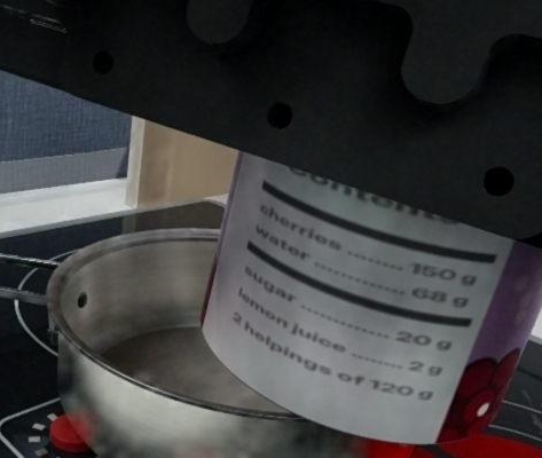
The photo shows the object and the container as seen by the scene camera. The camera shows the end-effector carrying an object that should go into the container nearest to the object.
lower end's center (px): x=345, y=348
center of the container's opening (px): x=249, y=300
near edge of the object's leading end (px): x=341, y=433
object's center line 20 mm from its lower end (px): x=372, y=265
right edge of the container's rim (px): x=446, y=339
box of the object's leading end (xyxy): [200, 278, 498, 445]
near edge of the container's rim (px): x=215, y=400
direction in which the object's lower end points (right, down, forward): [-0.19, 0.91, 0.37]
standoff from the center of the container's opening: 2.8 mm
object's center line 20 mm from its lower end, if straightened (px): x=363, y=262
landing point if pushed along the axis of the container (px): x=342, y=359
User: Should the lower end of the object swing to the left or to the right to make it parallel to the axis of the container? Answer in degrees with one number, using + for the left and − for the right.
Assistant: -4.8
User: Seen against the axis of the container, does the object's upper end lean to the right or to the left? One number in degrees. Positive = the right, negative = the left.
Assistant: 4.8
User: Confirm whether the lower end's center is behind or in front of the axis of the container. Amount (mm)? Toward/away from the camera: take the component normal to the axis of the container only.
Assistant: 20.3 mm in front
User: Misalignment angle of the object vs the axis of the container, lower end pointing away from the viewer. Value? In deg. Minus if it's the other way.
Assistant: 0.9
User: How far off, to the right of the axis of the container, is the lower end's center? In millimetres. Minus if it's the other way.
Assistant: 23.3
